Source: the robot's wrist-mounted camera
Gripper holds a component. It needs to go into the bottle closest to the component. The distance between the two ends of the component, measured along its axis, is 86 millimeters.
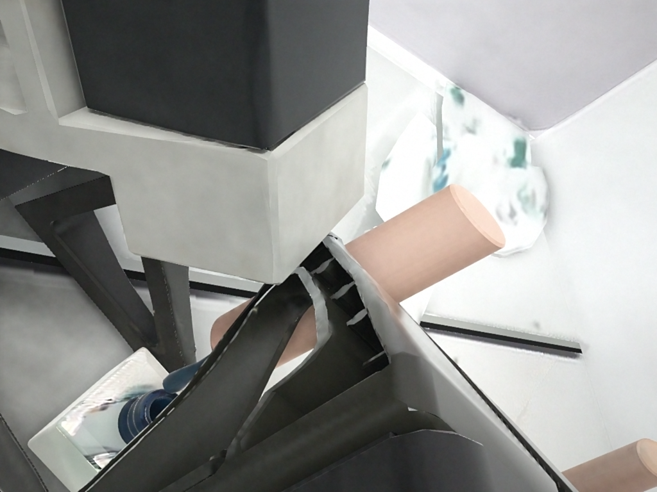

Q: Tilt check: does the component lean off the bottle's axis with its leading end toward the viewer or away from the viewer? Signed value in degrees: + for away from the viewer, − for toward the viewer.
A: -13
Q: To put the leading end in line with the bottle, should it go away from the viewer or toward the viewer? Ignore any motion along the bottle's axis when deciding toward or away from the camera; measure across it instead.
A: Toward
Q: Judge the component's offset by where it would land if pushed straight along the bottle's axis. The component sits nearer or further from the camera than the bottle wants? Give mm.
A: Further, 1.6 mm.
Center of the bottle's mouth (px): [165, 411]
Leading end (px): [167, 386]
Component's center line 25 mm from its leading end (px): [237, 347]
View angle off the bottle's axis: 27°
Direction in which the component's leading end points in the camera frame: [-0.74, 0.45, 0.49]
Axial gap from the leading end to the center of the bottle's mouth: 3.3 mm
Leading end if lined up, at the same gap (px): [171, 408]
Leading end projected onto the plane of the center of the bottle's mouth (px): [161, 389]
